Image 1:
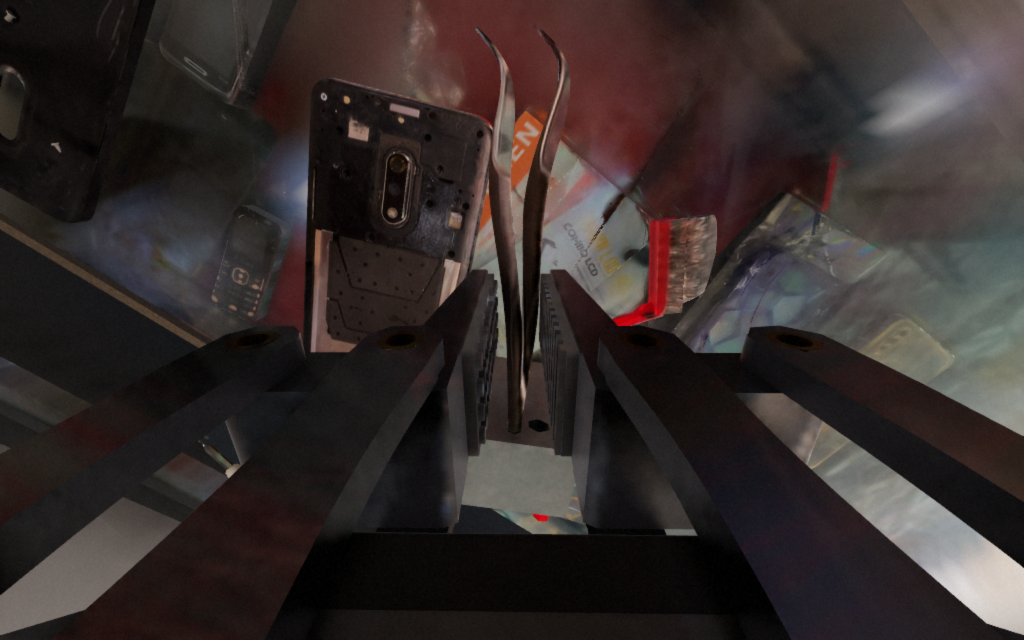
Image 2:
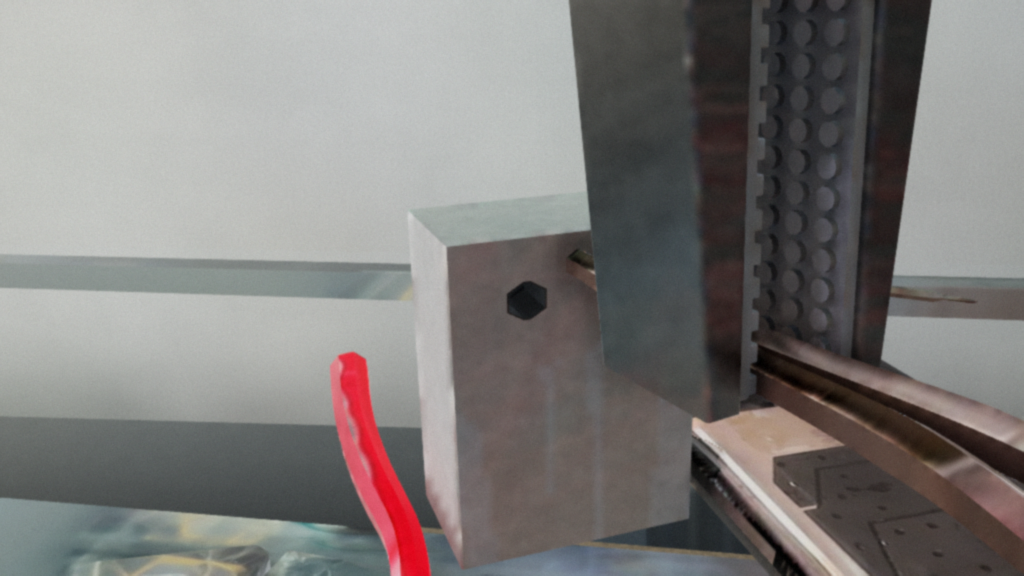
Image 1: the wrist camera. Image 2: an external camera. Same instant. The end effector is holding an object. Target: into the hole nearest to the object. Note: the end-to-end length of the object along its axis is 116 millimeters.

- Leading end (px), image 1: [514, 429]
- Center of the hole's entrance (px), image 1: [538, 425]
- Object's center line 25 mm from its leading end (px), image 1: [516, 365]
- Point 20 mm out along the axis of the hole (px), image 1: [548, 378]
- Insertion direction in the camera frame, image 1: [-0.15, 0.93, 0.33]
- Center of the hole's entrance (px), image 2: [527, 300]
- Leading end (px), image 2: [577, 263]
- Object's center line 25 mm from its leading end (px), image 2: [658, 303]
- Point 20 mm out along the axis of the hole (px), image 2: [569, 338]
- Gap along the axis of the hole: 1.5 mm
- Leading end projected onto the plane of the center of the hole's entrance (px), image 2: [574, 260]
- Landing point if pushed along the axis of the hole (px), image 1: [513, 433]

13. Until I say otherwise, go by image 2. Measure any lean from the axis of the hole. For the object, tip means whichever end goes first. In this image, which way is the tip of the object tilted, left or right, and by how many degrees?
Left, 7.0 degrees

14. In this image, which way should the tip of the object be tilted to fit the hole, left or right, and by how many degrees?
Right, 7.0 degrees

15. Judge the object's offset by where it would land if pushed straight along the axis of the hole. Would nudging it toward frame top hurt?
Yes

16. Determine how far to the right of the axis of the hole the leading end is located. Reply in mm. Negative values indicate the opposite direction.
9.0

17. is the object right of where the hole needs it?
yes

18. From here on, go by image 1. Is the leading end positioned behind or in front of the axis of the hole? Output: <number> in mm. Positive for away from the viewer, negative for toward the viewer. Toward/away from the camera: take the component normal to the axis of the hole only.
-7.5

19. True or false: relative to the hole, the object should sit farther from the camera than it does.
True
